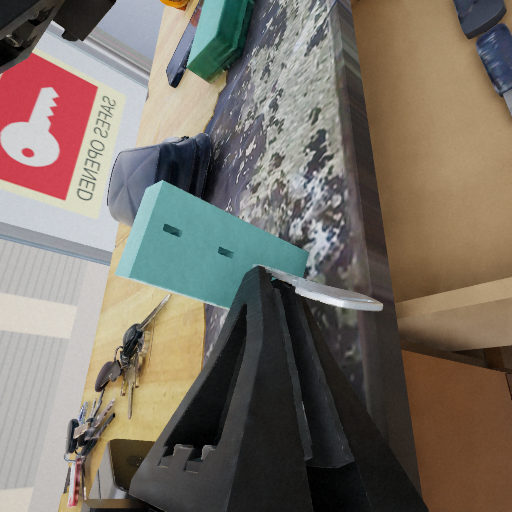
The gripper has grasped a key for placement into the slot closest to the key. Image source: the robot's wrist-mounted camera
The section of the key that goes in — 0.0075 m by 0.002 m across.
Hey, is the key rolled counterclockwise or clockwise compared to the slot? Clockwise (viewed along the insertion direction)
counterclockwise
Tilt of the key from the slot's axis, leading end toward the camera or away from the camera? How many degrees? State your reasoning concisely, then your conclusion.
Leading end at [254, 265]
50 mm back along its center line: [335, 295]
If it were straight, that would be at [350, 267]
The difference has a component of 12.2 px toward the camera
At about 2.23 px/mm, that's 12.2 / 2.23 = 5.5 mm
Its tail end leans asin(5.5 / 50) = 6° that way, so its leading end points away from the camera
Answer: 6 degrees away
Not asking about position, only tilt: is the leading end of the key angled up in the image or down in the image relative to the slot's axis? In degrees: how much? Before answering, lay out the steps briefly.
Leading end at [254, 265]
50 mm back along its center line: [335, 295]
If it were straight, that would be at [350, 267]
The difference has a component of 27.0 px down in the image
At about 3.34 px/mm, that's 27.0 / 3.34 = 8.1 mm
Its tail end leans asin(8.1 / 50) = 9° that way, so its leading end points up in the image
Answer: 9 degrees up
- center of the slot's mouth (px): [225, 252]
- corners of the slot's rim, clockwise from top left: [219, 246], [234, 252], [232, 259], [217, 252]
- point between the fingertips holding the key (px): [270, 279]
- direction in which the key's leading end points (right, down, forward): [-0.48, -0.15, 0.86]
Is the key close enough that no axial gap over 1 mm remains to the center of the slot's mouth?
no
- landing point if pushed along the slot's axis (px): [225, 264]
